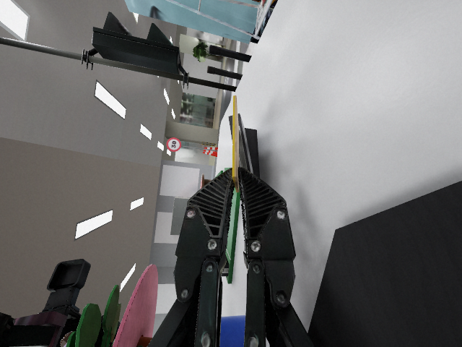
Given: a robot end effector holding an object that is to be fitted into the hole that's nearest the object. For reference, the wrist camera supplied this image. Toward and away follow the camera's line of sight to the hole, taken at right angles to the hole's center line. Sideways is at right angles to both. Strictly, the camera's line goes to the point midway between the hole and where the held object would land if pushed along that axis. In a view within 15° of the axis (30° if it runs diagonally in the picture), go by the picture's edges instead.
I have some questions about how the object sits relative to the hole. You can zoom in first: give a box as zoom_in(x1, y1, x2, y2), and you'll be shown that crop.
zoom_in(190, 110, 300, 220)
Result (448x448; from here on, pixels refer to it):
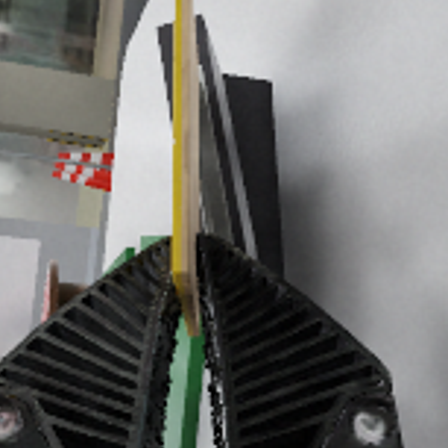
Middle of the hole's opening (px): (213, 201)
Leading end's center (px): (193, 199)
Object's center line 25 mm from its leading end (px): (188, 153)
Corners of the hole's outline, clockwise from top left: (182, 86), (202, 80), (249, 337), (225, 342)
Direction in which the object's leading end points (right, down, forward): [0.08, 0.33, 0.94]
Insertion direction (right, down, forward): [0.26, 0.33, 0.91]
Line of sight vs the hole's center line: 26.6°
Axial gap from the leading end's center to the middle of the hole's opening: 0.004 m
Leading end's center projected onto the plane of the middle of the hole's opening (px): (197, 206)
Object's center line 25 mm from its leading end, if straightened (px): (168, 154)

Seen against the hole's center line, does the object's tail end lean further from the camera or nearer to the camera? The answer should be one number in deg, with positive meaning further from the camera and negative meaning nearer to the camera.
-4.8

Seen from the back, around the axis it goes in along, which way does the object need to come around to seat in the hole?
Counterclockwise

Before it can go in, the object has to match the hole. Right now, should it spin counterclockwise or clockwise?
counterclockwise

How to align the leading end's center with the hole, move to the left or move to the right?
Right

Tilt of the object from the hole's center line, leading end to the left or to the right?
Left

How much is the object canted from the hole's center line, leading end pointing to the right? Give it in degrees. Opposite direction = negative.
-9.1
